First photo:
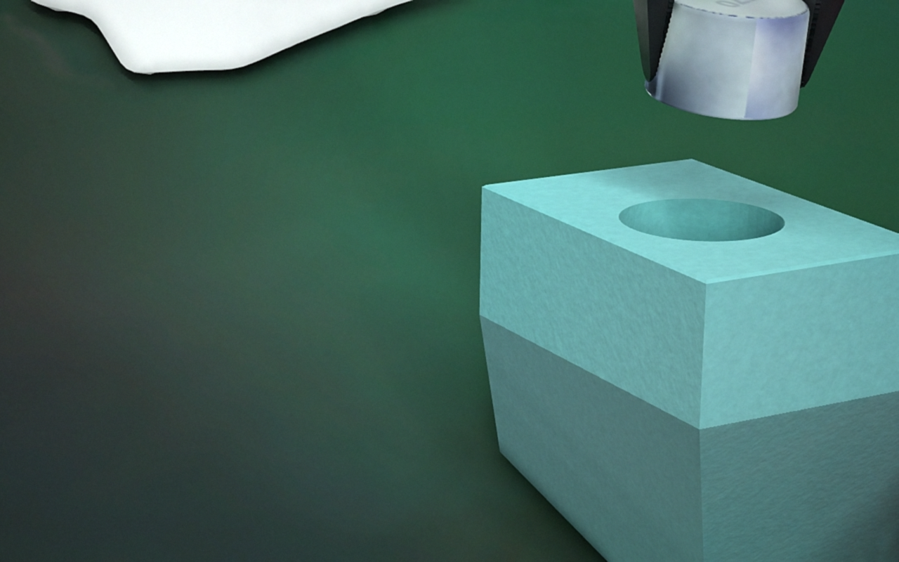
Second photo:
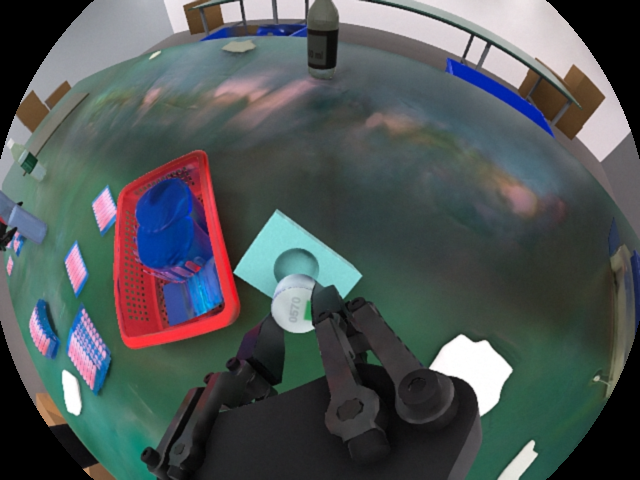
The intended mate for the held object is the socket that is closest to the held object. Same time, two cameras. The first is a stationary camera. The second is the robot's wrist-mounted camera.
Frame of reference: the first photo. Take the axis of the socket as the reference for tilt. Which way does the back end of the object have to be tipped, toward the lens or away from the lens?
Away from the lens
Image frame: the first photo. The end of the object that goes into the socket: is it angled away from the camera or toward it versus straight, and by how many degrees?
Away from the camera, 4.0°
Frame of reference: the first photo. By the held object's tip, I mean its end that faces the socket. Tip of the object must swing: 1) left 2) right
2
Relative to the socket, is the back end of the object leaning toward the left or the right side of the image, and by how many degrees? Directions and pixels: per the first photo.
Toward the right side, 5.4 degrees
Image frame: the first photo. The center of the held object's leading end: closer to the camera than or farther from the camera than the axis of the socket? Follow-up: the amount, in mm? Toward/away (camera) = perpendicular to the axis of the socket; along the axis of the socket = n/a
9.0 mm farther
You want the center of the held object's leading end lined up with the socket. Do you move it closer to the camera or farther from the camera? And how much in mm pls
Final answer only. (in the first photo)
9.0 mm closer
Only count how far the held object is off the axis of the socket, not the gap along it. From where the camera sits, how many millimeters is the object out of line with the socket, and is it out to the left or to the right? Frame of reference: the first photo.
2.7 mm, to the right
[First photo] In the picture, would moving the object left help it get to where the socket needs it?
Yes
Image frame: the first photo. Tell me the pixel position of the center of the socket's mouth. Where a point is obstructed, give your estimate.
(701, 219)
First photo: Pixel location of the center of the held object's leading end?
(720, 96)
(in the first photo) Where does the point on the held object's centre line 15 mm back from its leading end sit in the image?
(730, 27)
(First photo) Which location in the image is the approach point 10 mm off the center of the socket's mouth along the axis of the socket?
(703, 172)
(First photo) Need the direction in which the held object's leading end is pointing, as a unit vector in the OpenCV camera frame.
[-0.10, 0.93, 0.36]
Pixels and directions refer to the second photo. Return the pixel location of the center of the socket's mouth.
(296, 270)
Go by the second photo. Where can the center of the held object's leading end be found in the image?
(298, 296)
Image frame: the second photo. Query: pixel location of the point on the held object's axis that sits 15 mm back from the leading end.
(297, 306)
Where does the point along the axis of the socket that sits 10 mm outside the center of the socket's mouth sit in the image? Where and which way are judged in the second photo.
(297, 275)
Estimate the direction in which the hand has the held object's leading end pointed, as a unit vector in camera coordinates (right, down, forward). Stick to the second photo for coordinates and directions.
[-0.05, -0.18, 0.98]
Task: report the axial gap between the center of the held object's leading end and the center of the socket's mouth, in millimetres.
24.3
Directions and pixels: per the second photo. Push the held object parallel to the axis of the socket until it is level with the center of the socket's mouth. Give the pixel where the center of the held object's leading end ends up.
(296, 281)
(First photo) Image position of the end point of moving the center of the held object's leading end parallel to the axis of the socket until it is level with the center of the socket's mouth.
(715, 209)
